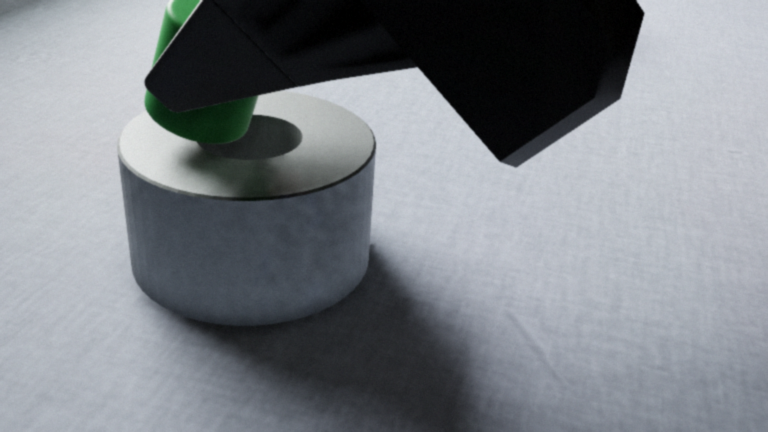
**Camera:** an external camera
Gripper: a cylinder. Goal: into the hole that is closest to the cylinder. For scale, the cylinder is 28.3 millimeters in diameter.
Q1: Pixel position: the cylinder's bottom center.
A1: x=196, y=115
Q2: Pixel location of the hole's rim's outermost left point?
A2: x=195, y=137
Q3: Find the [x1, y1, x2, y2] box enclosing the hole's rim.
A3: [195, 114, 302, 159]
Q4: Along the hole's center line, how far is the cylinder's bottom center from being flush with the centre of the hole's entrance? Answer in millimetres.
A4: 6.5 mm
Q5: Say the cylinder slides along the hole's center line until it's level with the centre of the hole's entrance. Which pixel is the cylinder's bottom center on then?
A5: x=197, y=137
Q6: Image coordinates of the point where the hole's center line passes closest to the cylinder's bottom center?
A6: x=249, y=114
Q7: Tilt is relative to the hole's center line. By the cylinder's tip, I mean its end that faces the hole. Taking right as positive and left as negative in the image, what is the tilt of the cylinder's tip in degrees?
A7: -16°
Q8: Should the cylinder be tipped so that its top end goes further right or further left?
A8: left
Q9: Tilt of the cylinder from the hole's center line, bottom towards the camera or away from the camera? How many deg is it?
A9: away, 7°
